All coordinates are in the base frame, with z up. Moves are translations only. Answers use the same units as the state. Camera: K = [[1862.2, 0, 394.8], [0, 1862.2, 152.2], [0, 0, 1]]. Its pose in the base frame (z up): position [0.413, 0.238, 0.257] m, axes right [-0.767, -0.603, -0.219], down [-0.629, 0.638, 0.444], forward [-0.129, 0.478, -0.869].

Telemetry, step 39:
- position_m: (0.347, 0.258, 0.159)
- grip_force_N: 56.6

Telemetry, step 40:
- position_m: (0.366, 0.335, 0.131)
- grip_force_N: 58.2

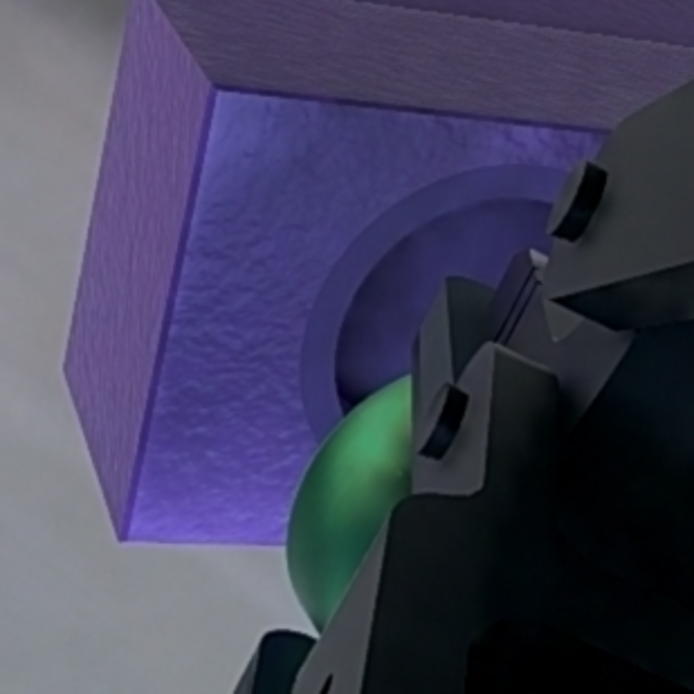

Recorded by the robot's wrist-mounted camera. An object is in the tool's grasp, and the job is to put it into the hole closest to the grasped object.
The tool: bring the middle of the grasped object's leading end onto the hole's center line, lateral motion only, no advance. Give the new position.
(0.357, 0.327, 0.124)
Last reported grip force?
58.2 N
